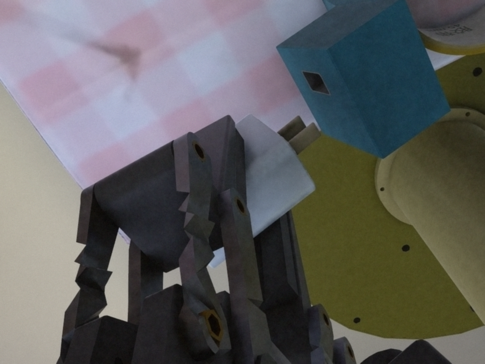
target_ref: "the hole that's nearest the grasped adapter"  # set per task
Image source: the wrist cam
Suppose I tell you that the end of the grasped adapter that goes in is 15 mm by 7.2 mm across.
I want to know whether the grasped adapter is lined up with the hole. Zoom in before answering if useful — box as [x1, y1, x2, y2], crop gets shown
[200, 20, 390, 210]
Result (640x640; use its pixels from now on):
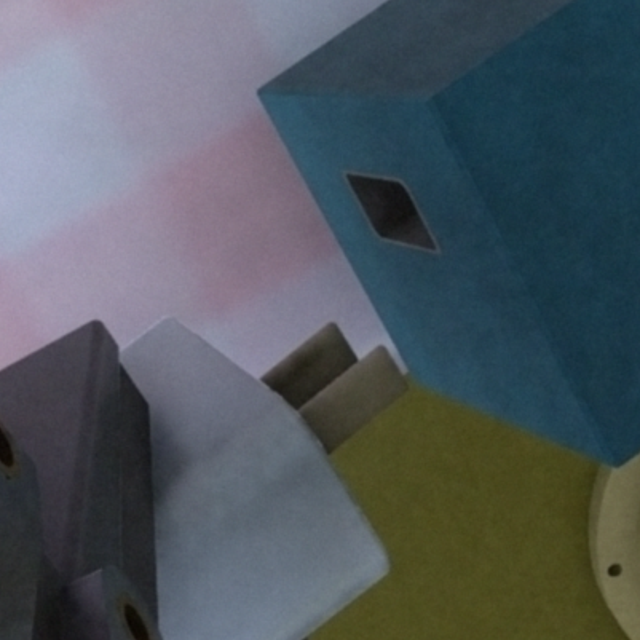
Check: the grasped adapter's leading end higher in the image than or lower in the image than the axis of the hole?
lower
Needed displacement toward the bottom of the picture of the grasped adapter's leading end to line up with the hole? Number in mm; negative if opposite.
-12.7
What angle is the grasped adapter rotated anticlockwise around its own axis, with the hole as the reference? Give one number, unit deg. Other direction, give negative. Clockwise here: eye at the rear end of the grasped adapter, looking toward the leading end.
-5
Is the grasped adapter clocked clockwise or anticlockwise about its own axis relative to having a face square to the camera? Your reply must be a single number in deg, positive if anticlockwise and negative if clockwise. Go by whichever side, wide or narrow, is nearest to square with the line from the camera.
-27
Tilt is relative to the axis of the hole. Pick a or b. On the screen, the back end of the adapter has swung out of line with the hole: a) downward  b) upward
a
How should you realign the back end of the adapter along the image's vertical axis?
Tilt it up
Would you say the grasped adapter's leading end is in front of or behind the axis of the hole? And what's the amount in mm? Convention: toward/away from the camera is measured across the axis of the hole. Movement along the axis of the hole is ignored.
0.4 mm in front
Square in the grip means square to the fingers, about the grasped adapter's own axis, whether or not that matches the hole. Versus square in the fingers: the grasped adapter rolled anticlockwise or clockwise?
anticlockwise
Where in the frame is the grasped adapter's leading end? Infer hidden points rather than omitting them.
x=372, y=352
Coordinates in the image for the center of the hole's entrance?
x=389, y=210
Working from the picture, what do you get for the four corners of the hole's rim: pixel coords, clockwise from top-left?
x=344, y=173, x=402, y=182, x=438, y=251, x=378, y=236
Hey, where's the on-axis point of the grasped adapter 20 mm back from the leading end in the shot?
x=239, y=452
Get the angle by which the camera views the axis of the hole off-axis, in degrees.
72
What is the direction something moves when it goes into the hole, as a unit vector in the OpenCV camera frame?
[0.82, -0.57, 0.07]
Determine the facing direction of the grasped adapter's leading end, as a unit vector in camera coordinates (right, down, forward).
[0.80, -0.60, 0.04]
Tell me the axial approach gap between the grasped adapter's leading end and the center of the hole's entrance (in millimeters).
11.5
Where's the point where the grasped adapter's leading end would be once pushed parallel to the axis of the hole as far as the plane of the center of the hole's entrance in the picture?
x=450, y=298
